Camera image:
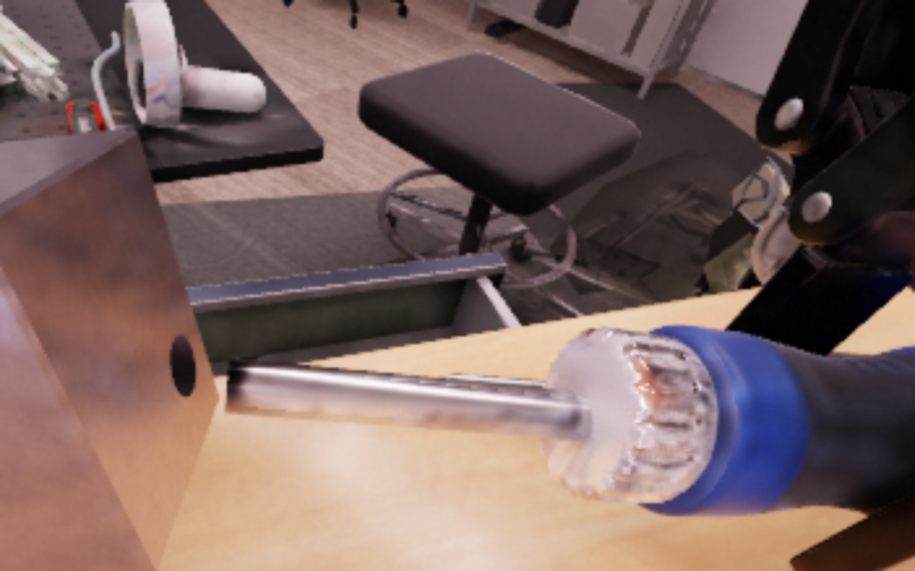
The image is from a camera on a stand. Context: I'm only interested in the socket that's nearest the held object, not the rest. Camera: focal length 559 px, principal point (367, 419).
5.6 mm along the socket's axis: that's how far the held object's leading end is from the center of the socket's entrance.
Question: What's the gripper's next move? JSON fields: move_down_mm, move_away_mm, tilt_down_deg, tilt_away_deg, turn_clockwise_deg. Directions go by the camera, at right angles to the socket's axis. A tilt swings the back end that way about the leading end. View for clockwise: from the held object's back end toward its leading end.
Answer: {"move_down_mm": -3.2, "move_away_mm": -0.3, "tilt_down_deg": -10, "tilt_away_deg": -16, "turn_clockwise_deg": 0}
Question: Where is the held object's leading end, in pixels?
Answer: (226, 386)
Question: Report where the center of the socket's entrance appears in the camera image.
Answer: (183, 366)
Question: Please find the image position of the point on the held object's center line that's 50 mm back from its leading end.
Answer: (544, 411)
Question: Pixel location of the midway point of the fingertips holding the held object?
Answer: (773, 477)
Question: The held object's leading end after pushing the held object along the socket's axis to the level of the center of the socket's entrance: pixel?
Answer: (187, 389)
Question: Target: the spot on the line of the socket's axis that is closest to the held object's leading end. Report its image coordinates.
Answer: (223, 362)
